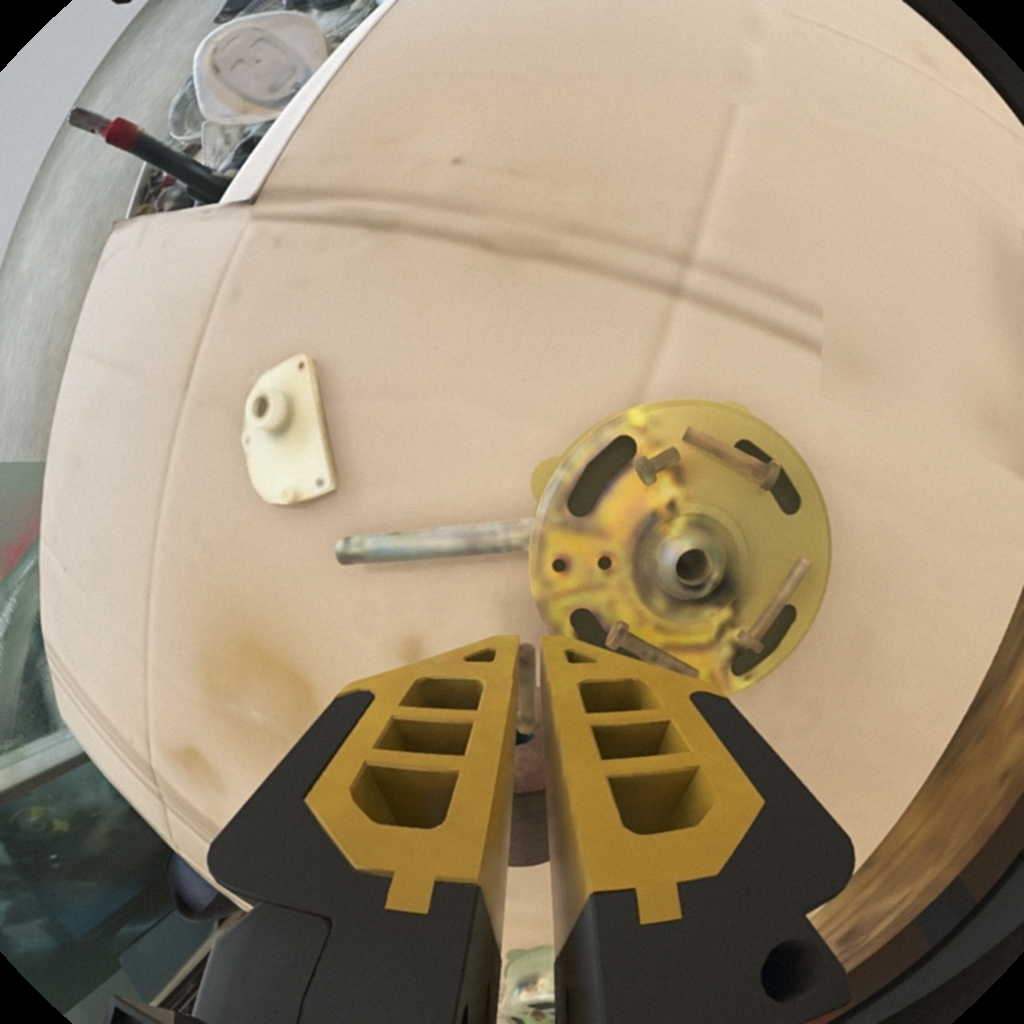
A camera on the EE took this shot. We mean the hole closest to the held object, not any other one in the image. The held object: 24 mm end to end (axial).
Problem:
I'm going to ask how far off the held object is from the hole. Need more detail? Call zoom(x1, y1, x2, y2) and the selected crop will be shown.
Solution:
zoom(420, 570, 630, 780)
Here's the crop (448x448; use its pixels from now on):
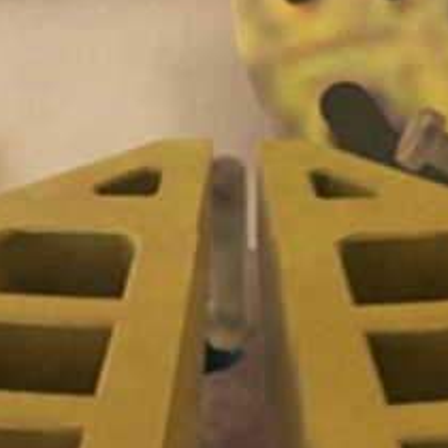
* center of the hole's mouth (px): (206, 347)
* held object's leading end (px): (232, 328)
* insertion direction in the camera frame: [0.03, 0.95, 0.32]
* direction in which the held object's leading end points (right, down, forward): [0.05, 0.91, 0.42]
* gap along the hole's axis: 4.9 mm
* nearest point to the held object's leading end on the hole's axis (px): (205, 317)
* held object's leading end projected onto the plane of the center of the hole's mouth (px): (233, 358)
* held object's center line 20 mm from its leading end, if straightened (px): (231, 184)
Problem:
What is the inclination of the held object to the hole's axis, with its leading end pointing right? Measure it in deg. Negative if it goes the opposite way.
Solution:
1
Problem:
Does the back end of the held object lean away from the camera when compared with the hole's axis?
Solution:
no
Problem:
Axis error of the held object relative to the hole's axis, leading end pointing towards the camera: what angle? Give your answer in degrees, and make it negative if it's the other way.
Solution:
-6
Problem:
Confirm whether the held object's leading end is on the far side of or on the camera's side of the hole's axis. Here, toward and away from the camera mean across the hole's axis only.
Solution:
camera's side
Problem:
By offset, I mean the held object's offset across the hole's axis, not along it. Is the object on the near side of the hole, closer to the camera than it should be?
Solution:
Yes
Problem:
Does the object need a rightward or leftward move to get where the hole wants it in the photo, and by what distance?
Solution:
Leftward, 3.0 mm
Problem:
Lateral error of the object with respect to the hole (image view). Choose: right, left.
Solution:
Right
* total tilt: 6°
